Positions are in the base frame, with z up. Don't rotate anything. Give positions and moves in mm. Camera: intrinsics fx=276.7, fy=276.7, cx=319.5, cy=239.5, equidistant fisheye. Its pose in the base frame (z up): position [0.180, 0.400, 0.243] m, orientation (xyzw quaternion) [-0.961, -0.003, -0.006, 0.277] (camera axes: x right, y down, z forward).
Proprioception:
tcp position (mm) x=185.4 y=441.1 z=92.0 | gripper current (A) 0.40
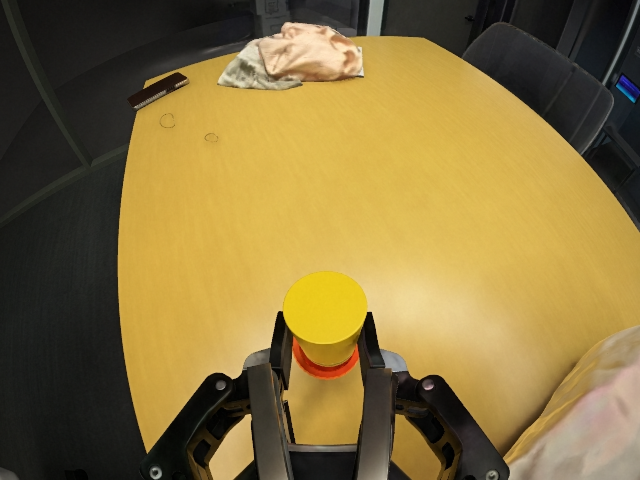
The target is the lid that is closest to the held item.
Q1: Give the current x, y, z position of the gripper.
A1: x=185.4 y=441.1 z=92.0

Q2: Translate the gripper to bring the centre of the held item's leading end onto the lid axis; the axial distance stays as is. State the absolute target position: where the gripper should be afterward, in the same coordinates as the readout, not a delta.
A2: x=184.8 y=442.6 z=92.0

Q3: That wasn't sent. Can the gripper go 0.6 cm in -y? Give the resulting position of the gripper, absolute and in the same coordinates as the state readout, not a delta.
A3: x=185.4 y=435.1 z=92.0
